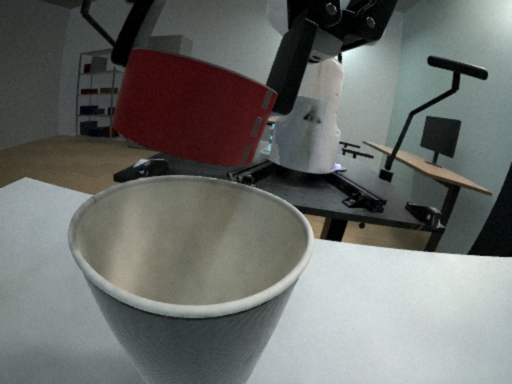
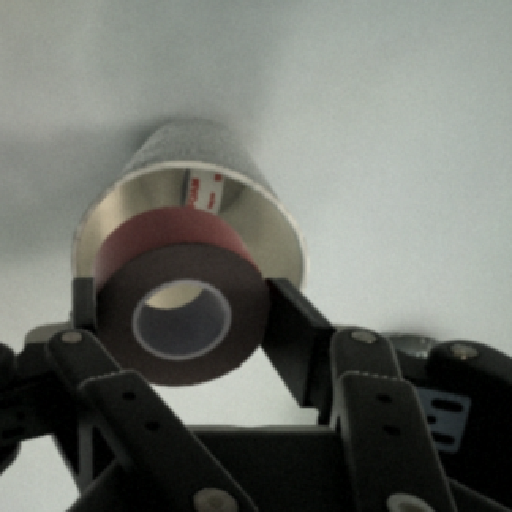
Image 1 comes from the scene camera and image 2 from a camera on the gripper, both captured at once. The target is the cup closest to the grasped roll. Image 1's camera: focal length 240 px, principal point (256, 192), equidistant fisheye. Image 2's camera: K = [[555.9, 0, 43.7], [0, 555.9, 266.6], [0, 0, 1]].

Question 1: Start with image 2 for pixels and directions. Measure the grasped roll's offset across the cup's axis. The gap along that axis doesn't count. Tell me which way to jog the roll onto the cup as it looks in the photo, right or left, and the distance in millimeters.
Right, 4 millimeters

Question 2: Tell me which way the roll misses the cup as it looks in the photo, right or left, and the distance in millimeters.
Left, 4 millimeters

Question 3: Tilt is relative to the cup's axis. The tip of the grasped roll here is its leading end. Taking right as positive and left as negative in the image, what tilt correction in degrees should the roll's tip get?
12°

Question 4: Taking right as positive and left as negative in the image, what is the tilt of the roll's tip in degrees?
-12°

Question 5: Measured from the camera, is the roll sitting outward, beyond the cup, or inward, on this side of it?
Inward

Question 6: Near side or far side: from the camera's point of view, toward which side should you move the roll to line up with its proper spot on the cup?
Far side

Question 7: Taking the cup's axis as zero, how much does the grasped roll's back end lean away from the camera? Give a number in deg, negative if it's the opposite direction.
3

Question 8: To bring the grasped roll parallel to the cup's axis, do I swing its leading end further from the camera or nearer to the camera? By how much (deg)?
Further, 3°
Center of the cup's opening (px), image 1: (191, 215)
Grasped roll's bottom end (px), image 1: (183, 137)
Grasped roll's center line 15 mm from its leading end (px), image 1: (196, 97)
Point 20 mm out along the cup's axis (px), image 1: (194, 161)
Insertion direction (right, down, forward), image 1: [-0.14, 0.93, 0.35]
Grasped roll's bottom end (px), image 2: (169, 278)
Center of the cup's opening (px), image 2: (182, 271)
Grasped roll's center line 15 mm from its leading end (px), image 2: (176, 302)
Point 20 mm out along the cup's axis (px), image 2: (180, 296)
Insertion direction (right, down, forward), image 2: [0.26, -0.44, 0.86]
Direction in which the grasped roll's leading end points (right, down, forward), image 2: [0.05, -0.50, 0.86]
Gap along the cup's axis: 0.026 m
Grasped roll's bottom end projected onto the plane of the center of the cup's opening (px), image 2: (173, 246)
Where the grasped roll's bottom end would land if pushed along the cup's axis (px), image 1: (180, 203)
